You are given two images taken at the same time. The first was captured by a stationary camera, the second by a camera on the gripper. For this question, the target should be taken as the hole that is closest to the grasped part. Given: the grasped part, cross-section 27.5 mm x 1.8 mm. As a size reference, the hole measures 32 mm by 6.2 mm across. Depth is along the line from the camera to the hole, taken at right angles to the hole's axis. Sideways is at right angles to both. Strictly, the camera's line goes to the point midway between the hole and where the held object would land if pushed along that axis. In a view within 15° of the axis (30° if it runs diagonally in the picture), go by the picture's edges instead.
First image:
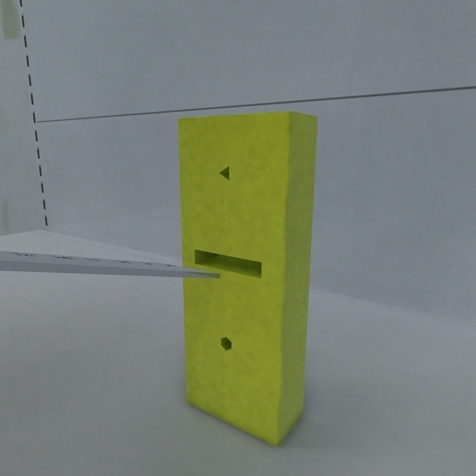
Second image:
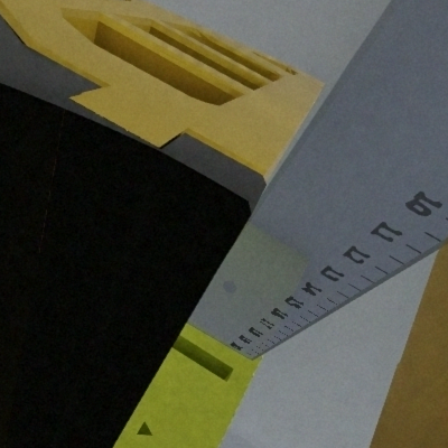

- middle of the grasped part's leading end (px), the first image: (190, 270)
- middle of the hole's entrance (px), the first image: (226, 263)
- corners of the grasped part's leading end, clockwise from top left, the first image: (164, 263), (221, 273), (220, 278), (163, 268)
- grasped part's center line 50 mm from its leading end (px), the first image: (56, 262)
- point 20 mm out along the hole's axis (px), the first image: (191, 277)
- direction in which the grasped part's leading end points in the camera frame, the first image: [0.56, 0.11, 0.82]
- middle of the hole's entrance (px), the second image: (191, 351)
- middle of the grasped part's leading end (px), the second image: (217, 337)
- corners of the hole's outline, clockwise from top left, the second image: (157, 320), (233, 368), (226, 382), (149, 333)
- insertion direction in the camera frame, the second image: [-0.26, 0.52, 0.81]
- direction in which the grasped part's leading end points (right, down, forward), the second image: [-0.13, 0.29, 0.95]
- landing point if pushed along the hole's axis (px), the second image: (201, 358)
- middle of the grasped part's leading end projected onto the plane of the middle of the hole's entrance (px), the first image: (217, 260)
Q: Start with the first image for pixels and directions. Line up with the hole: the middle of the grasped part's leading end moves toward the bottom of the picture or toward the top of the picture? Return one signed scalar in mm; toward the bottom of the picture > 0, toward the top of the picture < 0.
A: 2.2
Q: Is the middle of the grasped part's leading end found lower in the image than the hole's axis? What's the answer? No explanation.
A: no
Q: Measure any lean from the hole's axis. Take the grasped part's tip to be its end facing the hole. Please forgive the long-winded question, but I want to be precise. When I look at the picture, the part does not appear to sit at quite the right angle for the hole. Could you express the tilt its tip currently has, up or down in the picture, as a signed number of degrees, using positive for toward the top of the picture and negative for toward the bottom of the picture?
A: -16°
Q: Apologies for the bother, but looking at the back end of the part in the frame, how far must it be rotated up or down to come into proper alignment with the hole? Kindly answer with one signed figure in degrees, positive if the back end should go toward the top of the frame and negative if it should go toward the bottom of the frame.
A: -16°
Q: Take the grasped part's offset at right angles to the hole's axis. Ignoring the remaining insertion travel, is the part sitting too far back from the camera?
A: Yes.
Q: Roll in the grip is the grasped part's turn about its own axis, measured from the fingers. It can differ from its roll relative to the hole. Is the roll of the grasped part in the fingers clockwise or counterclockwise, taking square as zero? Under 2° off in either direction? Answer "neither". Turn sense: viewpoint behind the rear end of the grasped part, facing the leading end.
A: neither
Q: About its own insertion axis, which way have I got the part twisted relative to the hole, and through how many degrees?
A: Counterclockwise, through 3 degrees.
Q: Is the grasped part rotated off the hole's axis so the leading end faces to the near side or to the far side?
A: far side
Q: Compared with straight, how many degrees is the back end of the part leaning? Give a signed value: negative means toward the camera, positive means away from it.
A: -6°
